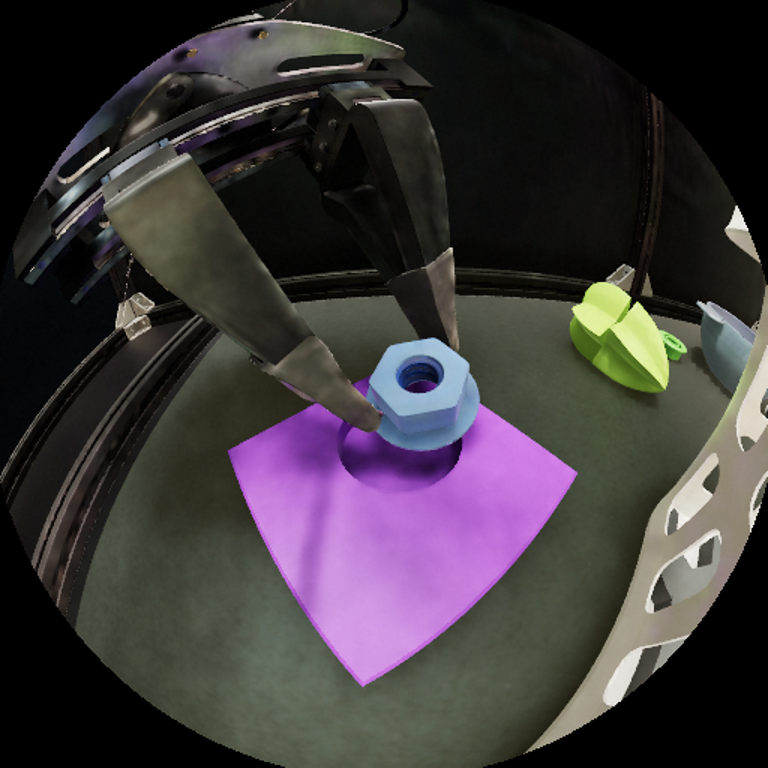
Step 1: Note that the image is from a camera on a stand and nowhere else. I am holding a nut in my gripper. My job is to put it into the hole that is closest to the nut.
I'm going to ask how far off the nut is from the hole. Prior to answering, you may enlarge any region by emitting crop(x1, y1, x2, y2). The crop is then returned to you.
crop(270, 260, 580, 570)
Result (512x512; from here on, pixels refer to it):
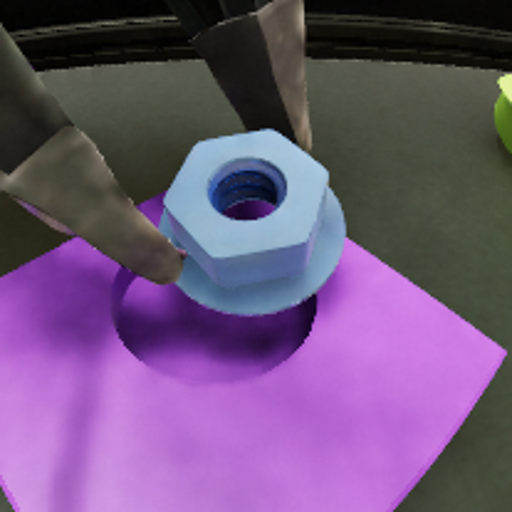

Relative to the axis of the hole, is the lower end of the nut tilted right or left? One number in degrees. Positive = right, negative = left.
6

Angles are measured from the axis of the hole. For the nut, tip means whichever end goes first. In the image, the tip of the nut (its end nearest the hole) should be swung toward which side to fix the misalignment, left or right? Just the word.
left

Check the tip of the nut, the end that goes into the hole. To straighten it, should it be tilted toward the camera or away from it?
Toward the camera

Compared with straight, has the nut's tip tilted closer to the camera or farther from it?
Farther from the camera.

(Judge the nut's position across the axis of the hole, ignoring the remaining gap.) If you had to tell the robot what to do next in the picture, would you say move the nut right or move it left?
I'd say move it left.

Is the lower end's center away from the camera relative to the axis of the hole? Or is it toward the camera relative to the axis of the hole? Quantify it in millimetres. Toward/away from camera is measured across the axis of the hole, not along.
Away, 6.9 mm

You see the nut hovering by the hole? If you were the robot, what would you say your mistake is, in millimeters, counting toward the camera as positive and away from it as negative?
-6.9 mm

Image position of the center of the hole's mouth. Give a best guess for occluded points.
(213, 290)

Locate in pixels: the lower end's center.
(251, 229)

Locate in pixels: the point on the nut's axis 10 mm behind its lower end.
(247, 196)

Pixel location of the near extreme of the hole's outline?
(207, 384)

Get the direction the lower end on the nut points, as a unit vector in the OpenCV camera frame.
[0.17, 0.59, 0.79]

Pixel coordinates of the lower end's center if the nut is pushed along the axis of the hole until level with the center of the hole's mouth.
(249, 263)
